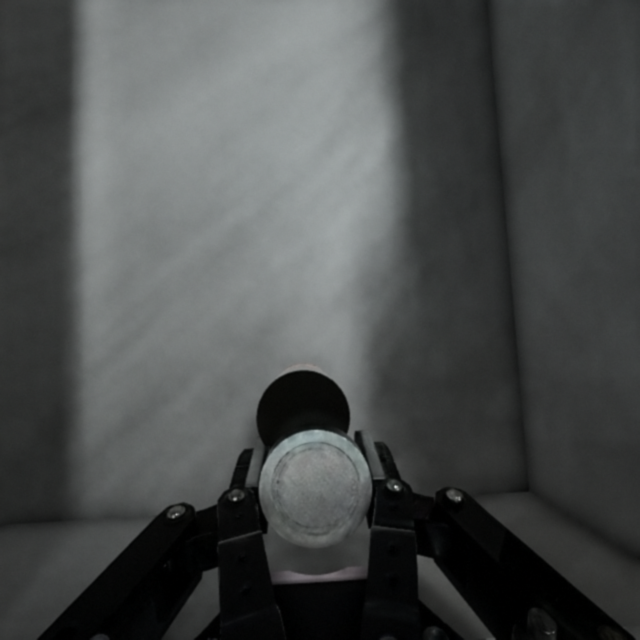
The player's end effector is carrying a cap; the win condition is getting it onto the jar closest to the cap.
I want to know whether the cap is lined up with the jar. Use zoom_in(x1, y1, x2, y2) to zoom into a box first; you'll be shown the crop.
zoom_in(140, 280, 500, 640)
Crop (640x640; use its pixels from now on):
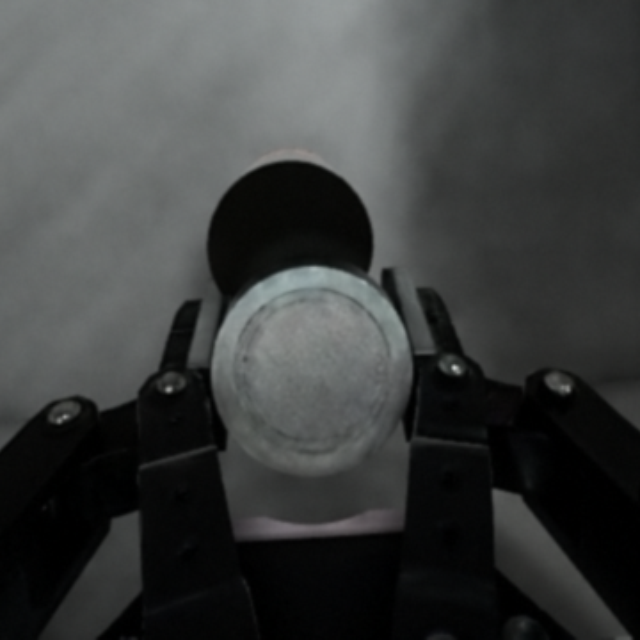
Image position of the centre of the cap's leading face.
(311, 349)
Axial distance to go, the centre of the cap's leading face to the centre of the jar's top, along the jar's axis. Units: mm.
Can't tell exactly from nearly end-on: probably 0 to 16 mm. A look from the side would settle it.
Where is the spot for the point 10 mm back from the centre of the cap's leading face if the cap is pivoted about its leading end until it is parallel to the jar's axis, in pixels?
(312, 366)
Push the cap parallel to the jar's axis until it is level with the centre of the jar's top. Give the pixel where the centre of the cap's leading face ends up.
(309, 330)
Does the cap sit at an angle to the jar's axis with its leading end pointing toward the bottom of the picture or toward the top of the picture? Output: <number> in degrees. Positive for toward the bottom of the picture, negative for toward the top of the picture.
0
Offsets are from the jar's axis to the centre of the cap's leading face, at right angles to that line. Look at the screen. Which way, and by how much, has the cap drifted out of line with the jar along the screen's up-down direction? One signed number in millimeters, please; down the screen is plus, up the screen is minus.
+20 mm
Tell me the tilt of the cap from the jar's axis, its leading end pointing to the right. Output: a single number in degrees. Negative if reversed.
1
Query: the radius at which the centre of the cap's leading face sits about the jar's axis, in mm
21
